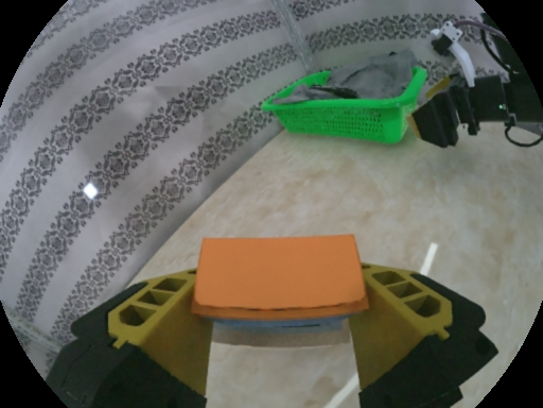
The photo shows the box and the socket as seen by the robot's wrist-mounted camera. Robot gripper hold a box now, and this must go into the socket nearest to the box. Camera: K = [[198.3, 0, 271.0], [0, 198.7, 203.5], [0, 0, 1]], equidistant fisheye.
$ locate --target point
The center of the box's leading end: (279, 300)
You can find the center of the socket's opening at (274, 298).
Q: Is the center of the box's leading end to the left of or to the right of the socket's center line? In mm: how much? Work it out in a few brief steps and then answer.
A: Leading end at (279, 300), socket at (274, 298)
Gap along the axis ≈ 7.9 mm
Pushed straight in, it lands at (279, 302)
Its miss has a component of 5.0 px right
Scale that way ≈ 1.62 px/mm
Offset = 5.0 / 1.62 = 3.1 mm
=> Right, 3.1 mm
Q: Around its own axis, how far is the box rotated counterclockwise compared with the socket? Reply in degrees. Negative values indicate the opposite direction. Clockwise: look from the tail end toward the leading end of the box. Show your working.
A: Across its leading end, its midline runs from (225, 299) to (333, 296)
Matched to the socket, that would run from (225, 297) to (333, 298)
So it's rolled about 2° counterclockwise
=> 2
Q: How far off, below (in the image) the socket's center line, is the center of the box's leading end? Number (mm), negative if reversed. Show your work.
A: Leading end at (279, 300), socket at (274, 298)
Gap along the axis ≈ 7.9 mm
Pushed straight in, it lands at (279, 302)
Its miss has a component of 3.7 px toward the bottom of the picture
Scale that way ≈ 1.53 px/mm
Offset = 3.7 / 1.53 = 2.4 mm
=> 2.4
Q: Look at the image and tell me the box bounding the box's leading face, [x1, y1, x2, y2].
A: [224, 272, 335, 324]
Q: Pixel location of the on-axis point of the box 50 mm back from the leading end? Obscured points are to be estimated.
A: (279, 273)
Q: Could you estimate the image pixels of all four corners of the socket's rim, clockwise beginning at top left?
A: (224, 270), (326, 271), (329, 325), (218, 322)
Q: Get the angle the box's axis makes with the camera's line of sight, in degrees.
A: 11 degrees
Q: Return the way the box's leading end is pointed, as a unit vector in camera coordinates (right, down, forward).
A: [0.04, 0.63, 0.78]
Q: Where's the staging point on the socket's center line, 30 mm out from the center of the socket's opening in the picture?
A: (272, 287)
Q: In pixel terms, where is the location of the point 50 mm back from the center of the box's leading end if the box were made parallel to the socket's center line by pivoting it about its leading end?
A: (279, 274)
